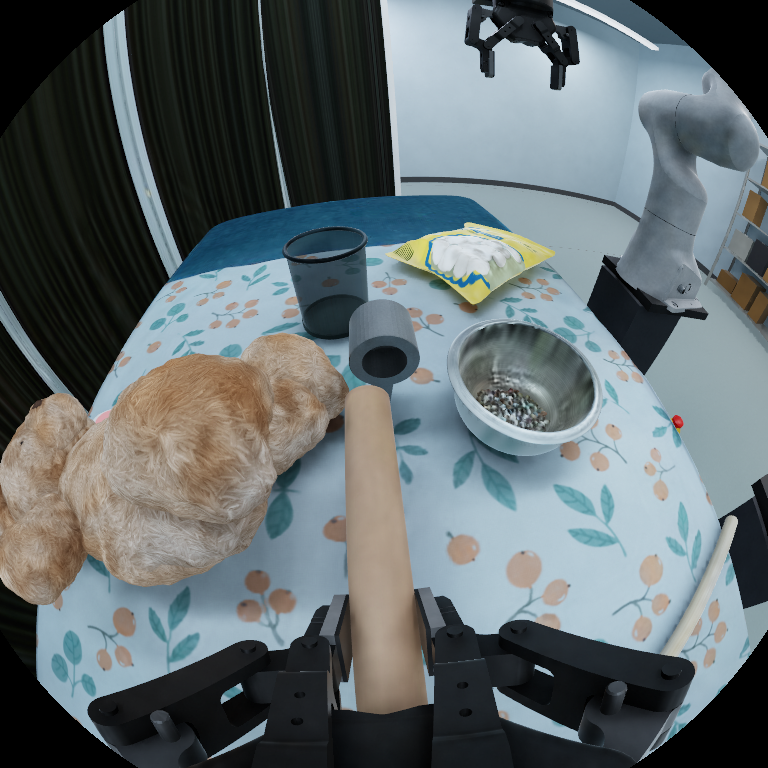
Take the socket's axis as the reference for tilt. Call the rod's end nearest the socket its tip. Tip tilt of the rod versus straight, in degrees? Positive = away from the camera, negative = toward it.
+5°
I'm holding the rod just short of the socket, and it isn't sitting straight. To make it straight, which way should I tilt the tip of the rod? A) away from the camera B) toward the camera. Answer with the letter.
B
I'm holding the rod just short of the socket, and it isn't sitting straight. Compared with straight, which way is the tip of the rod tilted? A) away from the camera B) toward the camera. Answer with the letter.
A
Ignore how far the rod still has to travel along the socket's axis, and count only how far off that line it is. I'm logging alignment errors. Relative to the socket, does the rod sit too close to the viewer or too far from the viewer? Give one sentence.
It sits too close to the viewer.
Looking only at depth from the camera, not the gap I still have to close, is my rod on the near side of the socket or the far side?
It's on the near side.
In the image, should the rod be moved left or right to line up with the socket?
Right
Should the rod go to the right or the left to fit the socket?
It should go to the right.
